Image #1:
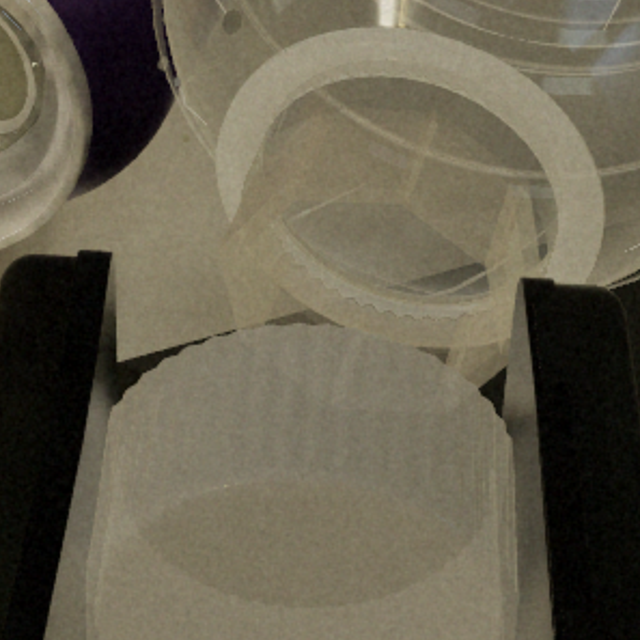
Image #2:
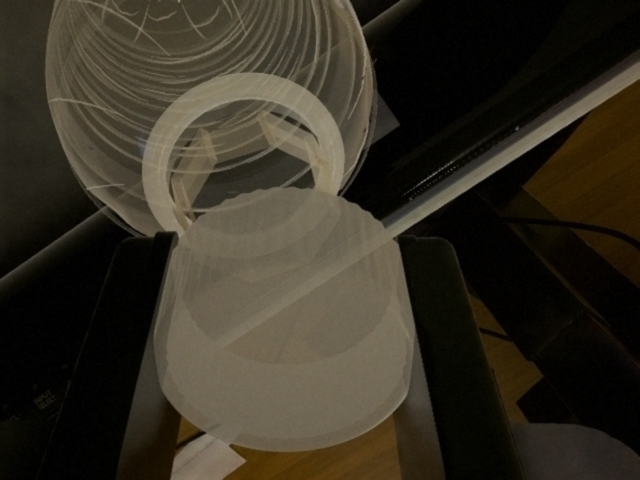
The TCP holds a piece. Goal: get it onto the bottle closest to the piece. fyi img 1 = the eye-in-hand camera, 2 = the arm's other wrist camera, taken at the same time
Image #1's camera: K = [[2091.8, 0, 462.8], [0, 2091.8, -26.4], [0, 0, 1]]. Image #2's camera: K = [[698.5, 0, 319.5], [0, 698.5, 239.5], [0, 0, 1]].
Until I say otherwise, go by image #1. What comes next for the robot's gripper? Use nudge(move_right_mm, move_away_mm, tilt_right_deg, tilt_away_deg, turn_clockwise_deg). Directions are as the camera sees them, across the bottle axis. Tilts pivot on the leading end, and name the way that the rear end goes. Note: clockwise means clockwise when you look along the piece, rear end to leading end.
nudge(-0.3, 0.1, -12, 4, 0)
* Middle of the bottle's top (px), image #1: (368, 303)
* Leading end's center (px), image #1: (306, 480)
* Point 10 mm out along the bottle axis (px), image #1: (334, 397)
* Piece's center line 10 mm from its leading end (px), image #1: (299, 596)
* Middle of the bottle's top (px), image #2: (261, 213)
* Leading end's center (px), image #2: (287, 289)
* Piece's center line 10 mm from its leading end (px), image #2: (287, 346)
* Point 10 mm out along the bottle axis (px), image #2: (276, 251)
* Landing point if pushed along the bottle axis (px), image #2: (259, 214)
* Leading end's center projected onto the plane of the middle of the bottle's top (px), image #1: (372, 303)
